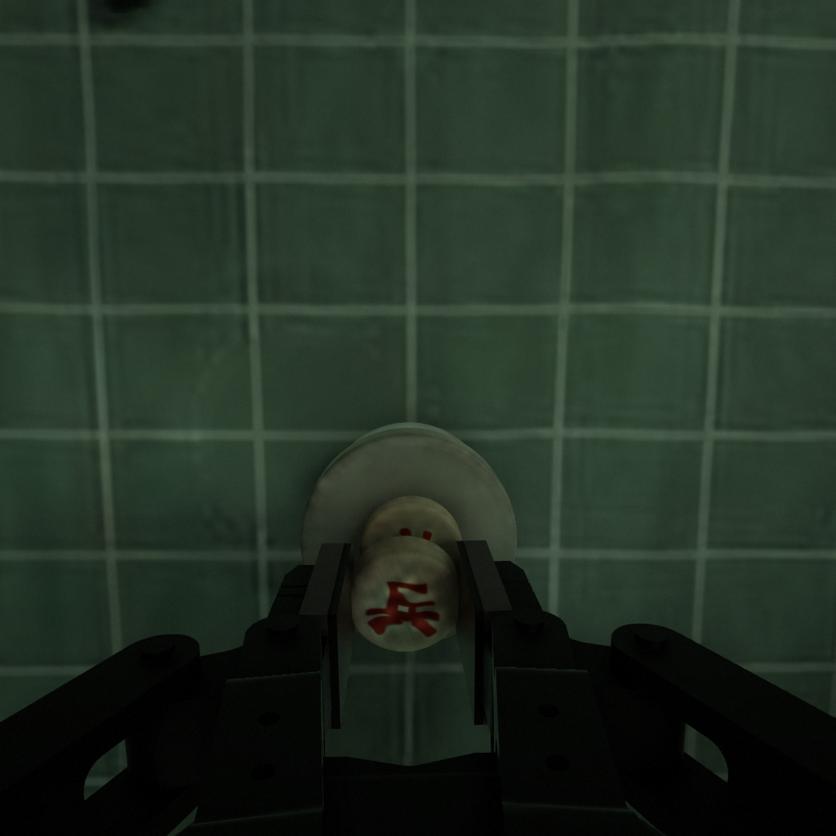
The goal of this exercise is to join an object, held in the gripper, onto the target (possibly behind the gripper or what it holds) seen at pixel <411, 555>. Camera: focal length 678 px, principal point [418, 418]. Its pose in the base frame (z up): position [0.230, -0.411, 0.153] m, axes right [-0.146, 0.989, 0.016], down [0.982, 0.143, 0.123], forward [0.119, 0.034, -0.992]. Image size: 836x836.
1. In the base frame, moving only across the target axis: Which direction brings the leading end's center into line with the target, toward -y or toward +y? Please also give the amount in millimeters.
+y, 1.0 mm
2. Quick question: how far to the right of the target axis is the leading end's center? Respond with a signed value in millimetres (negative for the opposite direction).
-1.7
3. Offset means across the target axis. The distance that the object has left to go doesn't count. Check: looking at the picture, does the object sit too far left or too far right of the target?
Too far left
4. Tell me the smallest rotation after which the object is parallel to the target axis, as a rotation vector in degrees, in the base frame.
[2, -11, 0]
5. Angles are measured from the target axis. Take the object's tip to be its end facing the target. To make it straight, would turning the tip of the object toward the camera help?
No
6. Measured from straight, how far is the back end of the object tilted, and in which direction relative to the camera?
11°, away from the camera
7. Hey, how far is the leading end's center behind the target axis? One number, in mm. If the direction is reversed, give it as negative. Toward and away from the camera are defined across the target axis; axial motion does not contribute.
+4.5
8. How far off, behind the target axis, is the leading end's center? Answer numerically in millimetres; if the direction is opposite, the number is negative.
+4.5
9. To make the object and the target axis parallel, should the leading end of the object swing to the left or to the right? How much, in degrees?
right, 1°
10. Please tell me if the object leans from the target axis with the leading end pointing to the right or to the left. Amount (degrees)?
left, 1°
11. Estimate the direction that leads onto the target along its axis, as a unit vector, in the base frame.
[0.00, 0.00, -1.00]
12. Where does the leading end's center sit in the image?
[404, 581]
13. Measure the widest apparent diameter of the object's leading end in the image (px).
108 px
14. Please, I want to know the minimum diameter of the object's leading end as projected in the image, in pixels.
94 px
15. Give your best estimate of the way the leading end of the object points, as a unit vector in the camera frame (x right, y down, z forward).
[-0.03, -0.31, 0.95]
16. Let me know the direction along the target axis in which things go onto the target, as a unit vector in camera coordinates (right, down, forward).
[-0.02, -0.12, 0.99]
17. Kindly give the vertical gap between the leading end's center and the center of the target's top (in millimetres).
5.2 mm
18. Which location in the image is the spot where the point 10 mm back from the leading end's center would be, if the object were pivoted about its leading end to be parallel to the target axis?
[404, 598]
